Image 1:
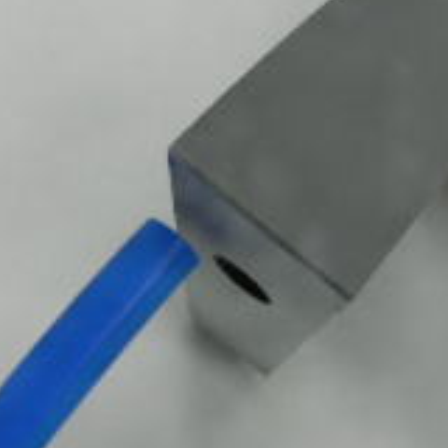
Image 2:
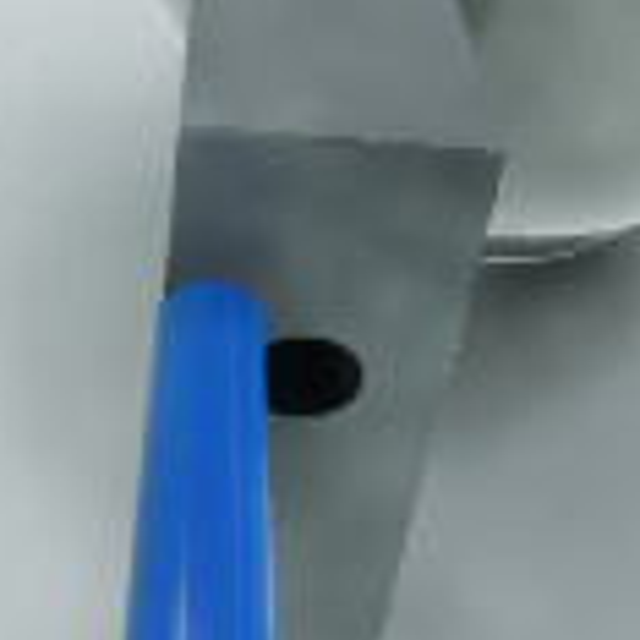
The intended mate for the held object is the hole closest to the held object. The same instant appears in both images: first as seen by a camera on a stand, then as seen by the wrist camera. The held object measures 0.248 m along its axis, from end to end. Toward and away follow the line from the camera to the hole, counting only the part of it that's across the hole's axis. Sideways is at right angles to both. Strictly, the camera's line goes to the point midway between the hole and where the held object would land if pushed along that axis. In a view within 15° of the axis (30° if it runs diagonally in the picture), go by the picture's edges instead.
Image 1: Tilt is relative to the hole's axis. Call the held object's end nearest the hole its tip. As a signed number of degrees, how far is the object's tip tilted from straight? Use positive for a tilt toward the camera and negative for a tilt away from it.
-3°
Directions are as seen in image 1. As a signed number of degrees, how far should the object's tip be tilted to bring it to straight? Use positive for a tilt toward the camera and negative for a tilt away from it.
+3°
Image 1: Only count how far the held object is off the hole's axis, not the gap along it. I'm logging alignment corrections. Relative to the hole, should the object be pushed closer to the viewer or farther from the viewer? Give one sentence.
It should be pushed farther from the viewer.
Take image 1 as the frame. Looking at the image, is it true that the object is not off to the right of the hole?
Yes
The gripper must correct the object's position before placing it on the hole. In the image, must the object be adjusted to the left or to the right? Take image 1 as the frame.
To the right
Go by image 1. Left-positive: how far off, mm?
9.5 mm
